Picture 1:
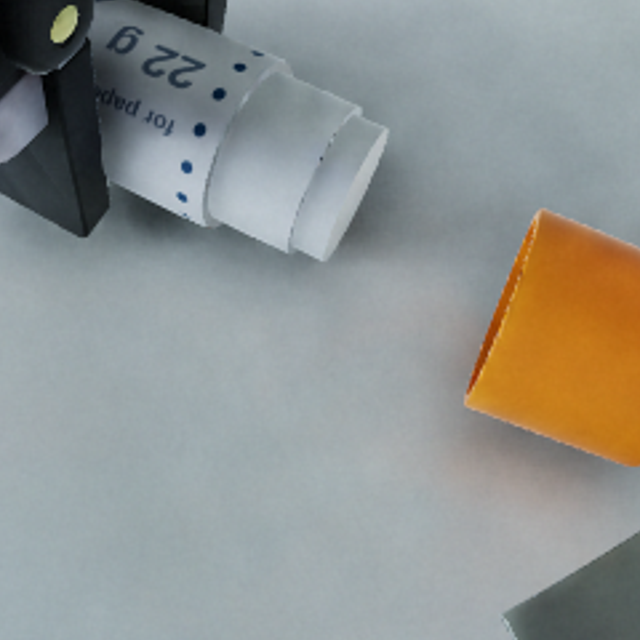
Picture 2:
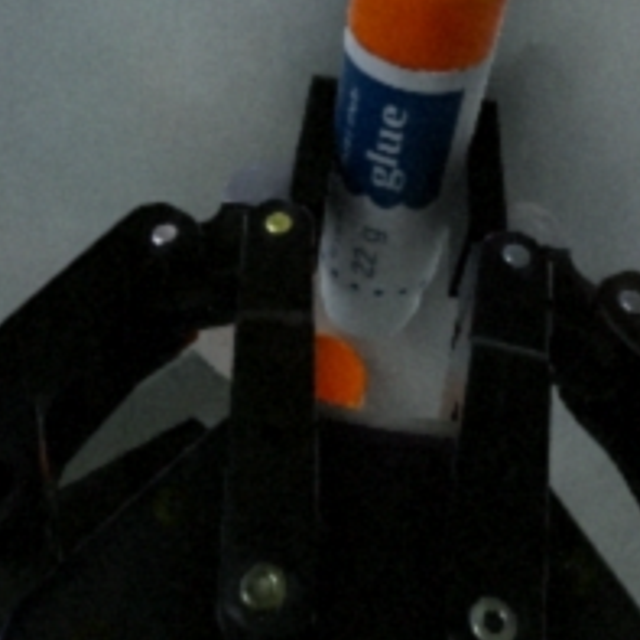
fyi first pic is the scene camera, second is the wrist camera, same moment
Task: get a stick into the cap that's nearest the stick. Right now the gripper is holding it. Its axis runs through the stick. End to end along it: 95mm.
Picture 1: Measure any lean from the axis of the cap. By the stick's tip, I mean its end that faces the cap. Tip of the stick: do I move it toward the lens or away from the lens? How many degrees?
Toward the lens, 7°
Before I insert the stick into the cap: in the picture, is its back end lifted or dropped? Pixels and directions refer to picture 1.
Lifted
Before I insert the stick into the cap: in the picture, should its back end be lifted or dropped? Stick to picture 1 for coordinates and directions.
Dropped
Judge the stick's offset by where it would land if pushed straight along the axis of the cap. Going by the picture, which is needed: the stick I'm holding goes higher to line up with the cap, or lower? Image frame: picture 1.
lower
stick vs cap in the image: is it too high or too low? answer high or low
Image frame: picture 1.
high
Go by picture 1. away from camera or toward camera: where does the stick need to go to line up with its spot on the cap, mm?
toward camera, 8 mm
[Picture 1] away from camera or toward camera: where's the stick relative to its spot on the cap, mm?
away from camera, 8 mm
